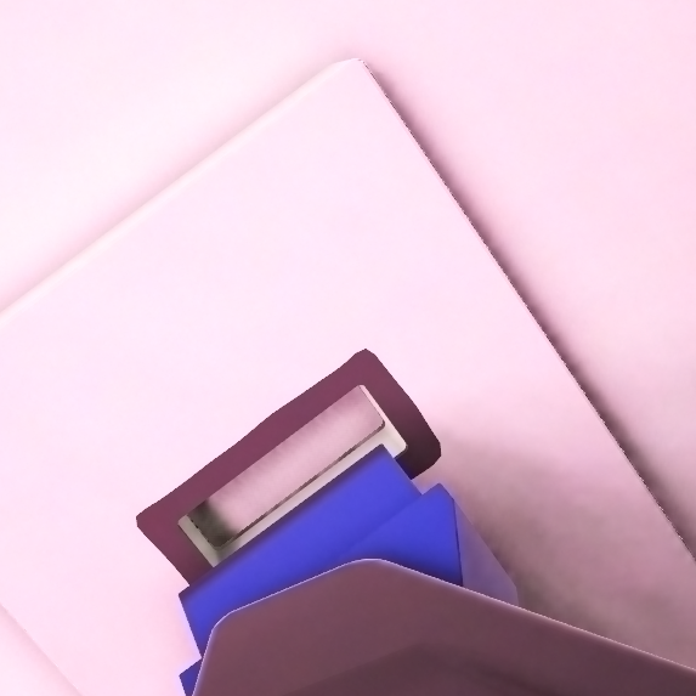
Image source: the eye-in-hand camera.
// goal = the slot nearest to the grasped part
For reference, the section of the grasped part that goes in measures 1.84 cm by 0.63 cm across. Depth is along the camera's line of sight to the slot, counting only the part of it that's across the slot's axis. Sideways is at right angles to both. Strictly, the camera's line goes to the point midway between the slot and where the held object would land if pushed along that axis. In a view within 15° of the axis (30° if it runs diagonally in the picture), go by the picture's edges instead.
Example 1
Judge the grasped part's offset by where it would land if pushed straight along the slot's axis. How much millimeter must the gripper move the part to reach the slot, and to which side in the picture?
1.7 mm to the right
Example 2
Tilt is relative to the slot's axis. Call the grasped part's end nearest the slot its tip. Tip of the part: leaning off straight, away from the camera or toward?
Toward
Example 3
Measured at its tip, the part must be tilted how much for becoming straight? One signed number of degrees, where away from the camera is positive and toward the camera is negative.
+14°
